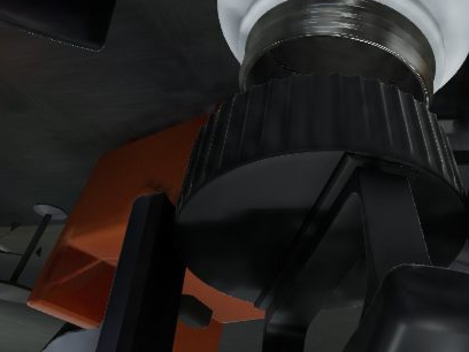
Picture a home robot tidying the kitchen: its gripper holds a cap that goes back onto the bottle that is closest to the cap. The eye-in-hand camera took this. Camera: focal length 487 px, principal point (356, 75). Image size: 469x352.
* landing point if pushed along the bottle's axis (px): (332, 101)
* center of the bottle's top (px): (334, 103)
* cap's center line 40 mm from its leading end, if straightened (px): (299, 327)
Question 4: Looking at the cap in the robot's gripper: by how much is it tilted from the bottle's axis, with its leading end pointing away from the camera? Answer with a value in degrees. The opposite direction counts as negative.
8
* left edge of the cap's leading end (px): (192, 162)
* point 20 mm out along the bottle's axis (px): (326, 159)
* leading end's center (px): (323, 167)
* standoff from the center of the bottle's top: 22.9 mm
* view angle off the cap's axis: 51°
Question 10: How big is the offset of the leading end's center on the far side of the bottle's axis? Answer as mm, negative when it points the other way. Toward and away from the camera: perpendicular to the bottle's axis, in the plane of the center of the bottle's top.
-0.5
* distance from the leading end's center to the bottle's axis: 0.8 mm
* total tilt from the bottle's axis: 11°
